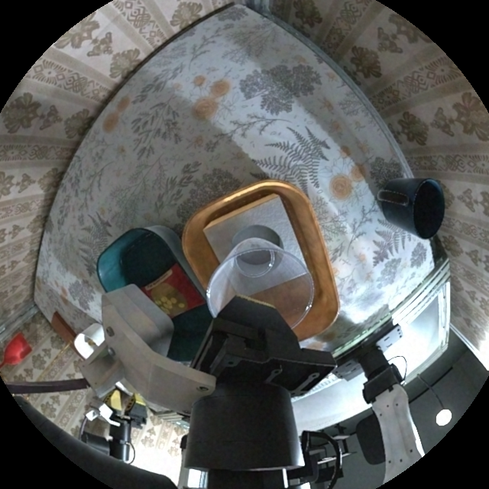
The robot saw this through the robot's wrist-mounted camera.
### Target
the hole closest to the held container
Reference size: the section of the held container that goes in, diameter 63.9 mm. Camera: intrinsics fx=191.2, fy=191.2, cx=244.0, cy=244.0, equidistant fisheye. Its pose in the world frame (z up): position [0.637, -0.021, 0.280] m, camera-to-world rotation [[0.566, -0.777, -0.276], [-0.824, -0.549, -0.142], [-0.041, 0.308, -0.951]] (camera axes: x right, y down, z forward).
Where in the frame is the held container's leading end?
x=253, y=258
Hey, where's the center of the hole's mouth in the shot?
x=256, y=251
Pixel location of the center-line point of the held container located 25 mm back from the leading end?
x=255, y=265
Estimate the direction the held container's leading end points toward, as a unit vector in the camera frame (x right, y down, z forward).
[-0.01, -0.26, 0.97]
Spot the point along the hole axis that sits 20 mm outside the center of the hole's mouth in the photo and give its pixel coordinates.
x=257, y=257
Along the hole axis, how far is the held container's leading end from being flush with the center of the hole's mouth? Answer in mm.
Can't tell exactly from this far: about 0 to 17 mm. A closer look would settle it.
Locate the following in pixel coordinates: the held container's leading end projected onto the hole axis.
x=256, y=253
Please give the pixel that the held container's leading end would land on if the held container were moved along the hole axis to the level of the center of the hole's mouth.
x=253, y=256
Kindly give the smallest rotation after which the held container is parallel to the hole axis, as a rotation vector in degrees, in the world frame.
[-1, -4, 0]
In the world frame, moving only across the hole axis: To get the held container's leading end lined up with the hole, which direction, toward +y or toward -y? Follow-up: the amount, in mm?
1.0 mm +y
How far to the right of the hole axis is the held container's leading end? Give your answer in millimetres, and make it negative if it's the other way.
-3.7
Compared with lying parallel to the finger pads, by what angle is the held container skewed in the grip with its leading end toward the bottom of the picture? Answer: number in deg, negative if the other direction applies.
3
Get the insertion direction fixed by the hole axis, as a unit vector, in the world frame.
[0.00, 0.00, -1.00]
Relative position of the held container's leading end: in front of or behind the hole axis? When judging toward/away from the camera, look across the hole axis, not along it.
behind
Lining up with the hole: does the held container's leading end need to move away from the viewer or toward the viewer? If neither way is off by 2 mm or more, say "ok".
toward
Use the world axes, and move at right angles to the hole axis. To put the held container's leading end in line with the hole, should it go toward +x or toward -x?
+x
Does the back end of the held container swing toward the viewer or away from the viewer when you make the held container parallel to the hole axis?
away
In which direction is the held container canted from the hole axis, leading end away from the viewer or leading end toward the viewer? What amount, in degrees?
3° away
